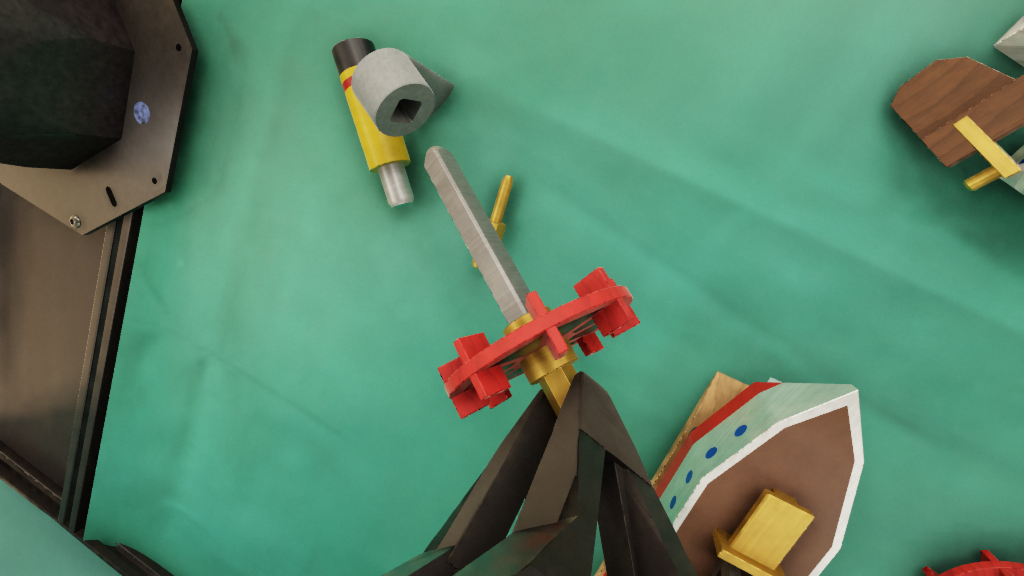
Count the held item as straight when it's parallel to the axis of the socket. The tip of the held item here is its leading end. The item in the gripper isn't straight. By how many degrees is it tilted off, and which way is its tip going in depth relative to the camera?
4.4°, tip away from the camera

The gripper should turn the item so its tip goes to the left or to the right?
So the tip goes to the left.

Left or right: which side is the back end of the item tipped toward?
Left

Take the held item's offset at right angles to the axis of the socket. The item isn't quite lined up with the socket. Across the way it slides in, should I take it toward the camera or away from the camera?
away

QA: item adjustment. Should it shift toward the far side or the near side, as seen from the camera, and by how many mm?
Far side, 1.8 mm
